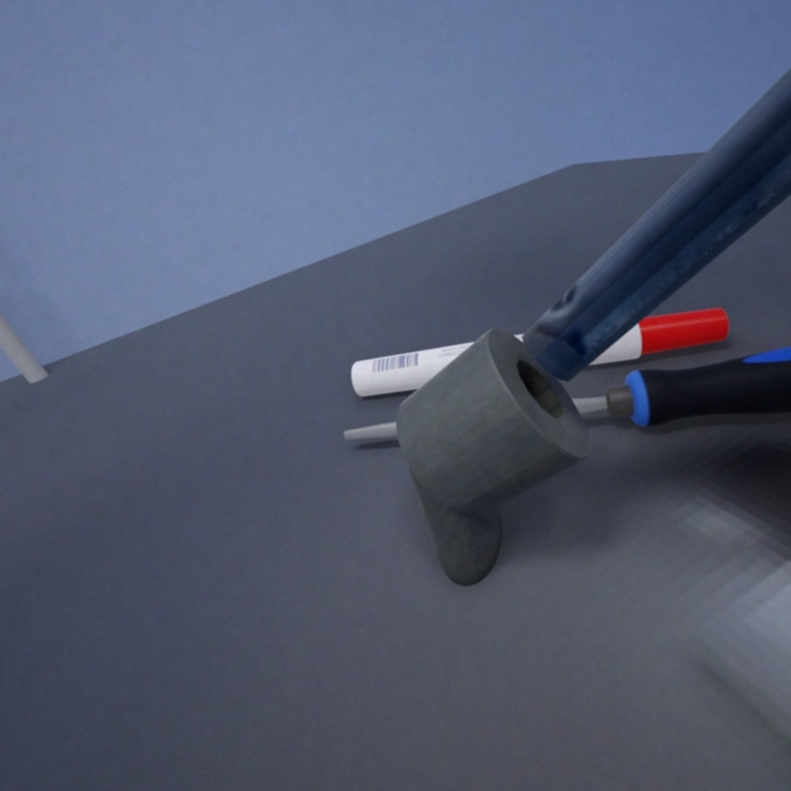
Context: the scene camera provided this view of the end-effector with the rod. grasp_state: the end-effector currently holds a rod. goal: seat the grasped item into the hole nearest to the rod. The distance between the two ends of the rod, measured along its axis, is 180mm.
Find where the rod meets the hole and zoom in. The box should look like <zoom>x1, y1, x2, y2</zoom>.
<zoom>450, 90, 790, 430</zoom>
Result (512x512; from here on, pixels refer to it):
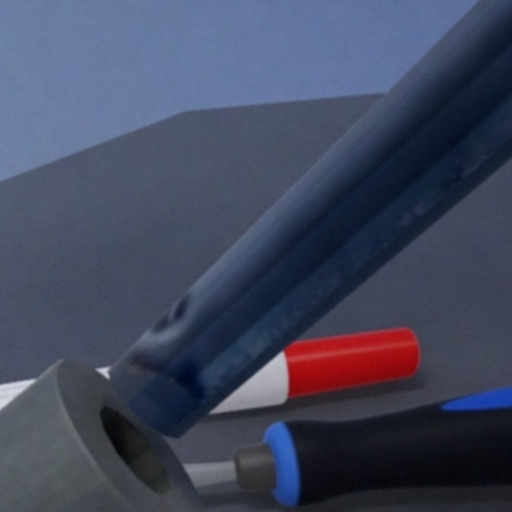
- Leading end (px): (145, 401)
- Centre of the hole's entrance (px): (136, 450)
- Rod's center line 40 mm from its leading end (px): (414, 153)
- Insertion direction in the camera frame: [-0.65, 0.55, 0.52]
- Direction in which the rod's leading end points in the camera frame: [-0.55, 0.63, 0.55]
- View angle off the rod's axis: 73 degrees
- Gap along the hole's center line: 5 mm
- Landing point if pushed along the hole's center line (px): (116, 422)
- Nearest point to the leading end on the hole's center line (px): (165, 430)
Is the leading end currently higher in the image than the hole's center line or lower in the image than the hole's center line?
Higher
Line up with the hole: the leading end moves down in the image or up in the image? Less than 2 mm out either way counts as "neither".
Down
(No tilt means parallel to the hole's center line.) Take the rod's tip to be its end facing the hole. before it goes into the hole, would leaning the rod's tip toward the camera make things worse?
no
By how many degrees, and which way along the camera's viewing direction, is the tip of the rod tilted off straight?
4° away from the camera
